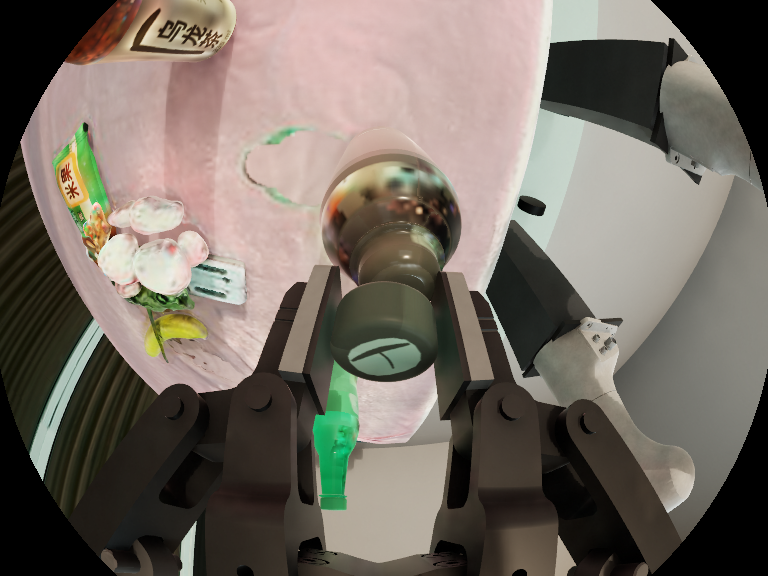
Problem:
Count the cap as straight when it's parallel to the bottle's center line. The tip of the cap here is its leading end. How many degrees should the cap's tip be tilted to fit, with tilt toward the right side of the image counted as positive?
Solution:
-5°

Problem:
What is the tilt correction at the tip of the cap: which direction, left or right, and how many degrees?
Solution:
Left, 5°

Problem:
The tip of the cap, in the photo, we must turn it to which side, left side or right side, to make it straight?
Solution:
left

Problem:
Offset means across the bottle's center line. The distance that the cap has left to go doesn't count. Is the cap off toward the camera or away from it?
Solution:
away

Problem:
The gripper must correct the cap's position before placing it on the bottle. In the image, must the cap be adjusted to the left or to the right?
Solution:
To the right

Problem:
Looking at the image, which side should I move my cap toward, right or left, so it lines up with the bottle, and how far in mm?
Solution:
Right, 5.7 mm

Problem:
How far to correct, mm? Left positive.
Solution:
-5.7 mm
